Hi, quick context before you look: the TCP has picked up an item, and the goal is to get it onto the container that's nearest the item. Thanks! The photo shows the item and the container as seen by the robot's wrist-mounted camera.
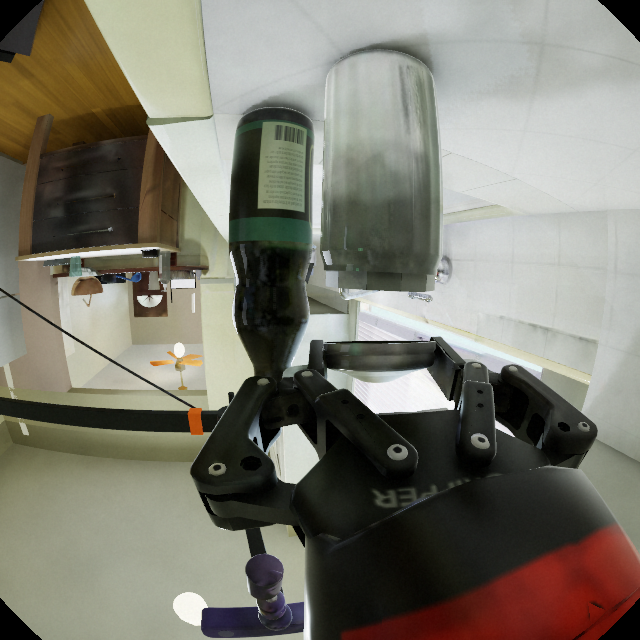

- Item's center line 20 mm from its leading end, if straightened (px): (374, 374)

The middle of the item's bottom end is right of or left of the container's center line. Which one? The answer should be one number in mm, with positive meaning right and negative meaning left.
0.6

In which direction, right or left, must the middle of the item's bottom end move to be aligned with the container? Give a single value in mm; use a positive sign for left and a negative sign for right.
0.6
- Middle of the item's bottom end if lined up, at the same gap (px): (376, 341)

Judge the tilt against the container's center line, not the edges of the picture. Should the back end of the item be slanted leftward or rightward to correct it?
It should be slanted leftward.

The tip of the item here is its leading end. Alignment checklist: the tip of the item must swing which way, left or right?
right
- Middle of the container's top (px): (379, 287)

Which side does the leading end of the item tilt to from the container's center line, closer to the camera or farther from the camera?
Farther
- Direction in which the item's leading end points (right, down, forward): [-0.01, -1.00, 0.05]
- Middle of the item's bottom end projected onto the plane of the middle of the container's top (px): (380, 287)
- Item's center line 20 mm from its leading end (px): (377, 376)
